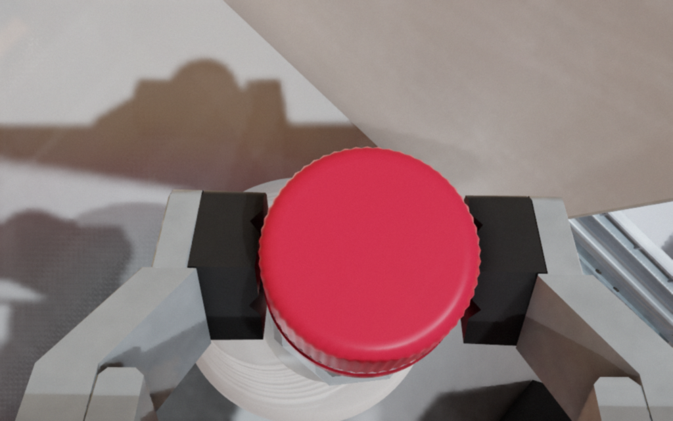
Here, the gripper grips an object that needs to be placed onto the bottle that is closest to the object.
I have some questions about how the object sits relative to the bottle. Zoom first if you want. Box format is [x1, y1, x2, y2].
[180, 90, 500, 410]
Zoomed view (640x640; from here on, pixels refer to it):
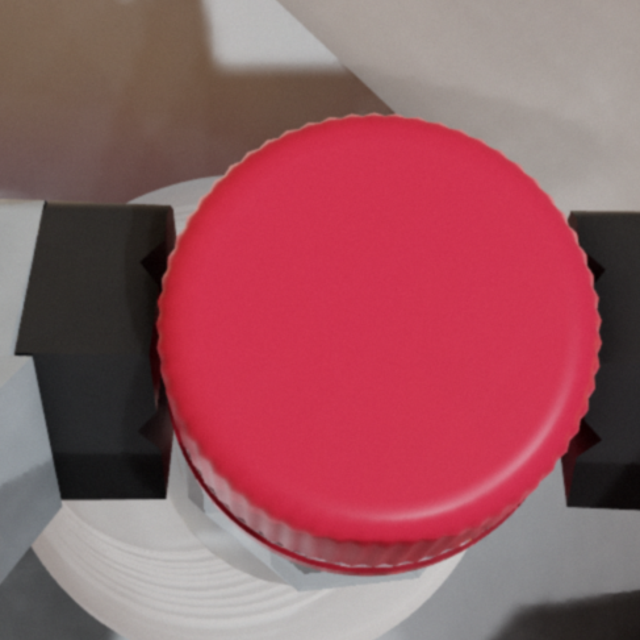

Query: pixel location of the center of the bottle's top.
(345, 436)

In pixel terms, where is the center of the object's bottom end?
(364, 376)

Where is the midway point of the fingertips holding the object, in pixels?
(368, 249)

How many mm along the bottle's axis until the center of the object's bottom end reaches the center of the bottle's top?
Hard to tell when looking along the axis: about 0 to 10 mm. A look from the side would help.

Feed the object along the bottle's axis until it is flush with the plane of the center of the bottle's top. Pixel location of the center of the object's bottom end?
(354, 376)

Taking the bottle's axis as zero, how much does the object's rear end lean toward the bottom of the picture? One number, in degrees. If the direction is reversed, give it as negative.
-11

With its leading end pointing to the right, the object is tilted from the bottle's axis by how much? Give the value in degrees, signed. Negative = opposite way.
8

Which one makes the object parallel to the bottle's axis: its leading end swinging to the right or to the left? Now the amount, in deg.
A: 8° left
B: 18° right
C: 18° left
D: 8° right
A

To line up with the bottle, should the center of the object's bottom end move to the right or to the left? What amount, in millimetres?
left, 0.8 mm

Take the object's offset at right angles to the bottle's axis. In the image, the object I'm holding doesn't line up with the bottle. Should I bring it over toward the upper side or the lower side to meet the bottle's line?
lower

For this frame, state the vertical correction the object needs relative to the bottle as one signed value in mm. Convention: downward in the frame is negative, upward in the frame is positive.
-4.9 mm

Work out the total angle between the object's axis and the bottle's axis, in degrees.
13°
